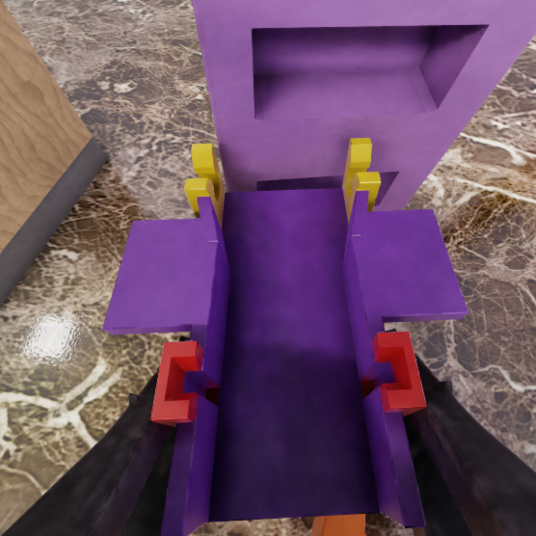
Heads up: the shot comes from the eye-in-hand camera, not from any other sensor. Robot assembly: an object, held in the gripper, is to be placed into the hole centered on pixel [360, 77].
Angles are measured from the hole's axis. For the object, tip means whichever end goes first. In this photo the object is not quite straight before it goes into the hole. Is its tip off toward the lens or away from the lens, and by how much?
Away from the lens, 9°
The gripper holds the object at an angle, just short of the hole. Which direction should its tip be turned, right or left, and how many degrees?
Left, 3 degrees
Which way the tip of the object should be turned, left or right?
It should be turned to the left.
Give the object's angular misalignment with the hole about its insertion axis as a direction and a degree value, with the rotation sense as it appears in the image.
anticlockwise 4 deg
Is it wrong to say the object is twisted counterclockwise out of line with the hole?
No
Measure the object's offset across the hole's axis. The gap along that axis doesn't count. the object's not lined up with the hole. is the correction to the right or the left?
to the right
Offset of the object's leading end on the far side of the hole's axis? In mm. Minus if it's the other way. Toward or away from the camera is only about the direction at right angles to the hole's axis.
+27
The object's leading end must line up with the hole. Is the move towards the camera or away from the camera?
Towards
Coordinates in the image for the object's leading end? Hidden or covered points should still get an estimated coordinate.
(283, 169)
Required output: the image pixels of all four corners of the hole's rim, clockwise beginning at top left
(251, 28), (489, 24), (435, 112), (254, 121)
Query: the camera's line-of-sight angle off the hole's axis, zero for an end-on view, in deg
46°
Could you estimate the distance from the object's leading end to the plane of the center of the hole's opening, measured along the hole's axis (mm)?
8 mm
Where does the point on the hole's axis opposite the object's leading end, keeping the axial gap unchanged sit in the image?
(366, 97)
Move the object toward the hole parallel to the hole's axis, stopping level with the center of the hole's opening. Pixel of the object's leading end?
(280, 151)
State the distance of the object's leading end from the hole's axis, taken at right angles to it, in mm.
41 mm
